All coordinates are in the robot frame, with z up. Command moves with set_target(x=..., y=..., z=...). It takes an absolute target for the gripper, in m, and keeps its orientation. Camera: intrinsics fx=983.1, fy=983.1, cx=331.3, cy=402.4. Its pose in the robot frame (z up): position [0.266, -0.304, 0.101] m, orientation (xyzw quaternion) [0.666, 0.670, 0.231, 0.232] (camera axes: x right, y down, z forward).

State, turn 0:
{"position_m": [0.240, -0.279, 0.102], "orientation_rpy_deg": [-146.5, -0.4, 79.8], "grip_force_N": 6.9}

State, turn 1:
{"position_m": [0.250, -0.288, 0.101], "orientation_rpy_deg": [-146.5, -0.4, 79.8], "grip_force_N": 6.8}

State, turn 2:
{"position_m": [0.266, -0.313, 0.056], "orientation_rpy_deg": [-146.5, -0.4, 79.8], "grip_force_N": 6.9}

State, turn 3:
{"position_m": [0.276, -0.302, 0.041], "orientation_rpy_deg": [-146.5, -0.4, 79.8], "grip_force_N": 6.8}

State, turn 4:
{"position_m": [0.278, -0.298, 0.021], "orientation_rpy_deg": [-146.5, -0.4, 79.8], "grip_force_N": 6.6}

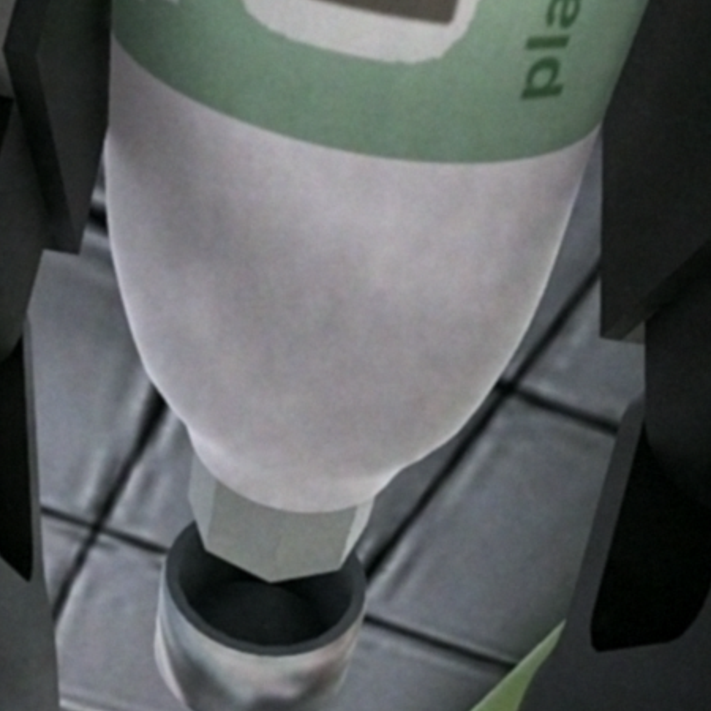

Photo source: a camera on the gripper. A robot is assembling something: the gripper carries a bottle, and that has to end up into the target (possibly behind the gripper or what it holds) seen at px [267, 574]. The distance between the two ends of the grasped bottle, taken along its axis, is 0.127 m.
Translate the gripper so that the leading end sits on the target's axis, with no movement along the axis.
set_target(x=0.278, y=-0.298, z=0.019)
